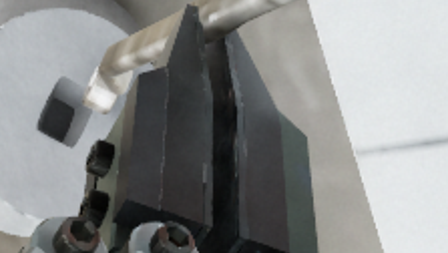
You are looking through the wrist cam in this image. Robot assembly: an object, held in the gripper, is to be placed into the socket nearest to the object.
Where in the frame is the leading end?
[97, 92]
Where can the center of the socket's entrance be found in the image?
[67, 111]
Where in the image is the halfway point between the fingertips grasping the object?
[200, 14]
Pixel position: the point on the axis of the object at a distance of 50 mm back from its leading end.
[169, 60]
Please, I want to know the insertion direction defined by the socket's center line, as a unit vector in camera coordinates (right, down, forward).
[-0.39, 0.37, 0.84]
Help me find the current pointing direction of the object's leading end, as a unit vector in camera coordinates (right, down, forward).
[-0.36, 0.30, 0.88]
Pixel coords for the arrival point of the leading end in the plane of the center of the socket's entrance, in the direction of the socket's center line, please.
[94, 94]
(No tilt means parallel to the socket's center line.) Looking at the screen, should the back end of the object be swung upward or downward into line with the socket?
upward
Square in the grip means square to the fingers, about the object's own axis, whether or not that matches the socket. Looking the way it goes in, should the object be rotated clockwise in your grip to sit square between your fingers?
No
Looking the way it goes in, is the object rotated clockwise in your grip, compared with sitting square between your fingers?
Yes
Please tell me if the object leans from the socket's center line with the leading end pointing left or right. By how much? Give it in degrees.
right, 2 degrees
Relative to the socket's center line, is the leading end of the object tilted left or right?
right
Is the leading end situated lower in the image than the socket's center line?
no
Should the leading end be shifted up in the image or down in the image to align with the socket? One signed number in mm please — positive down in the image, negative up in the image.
5
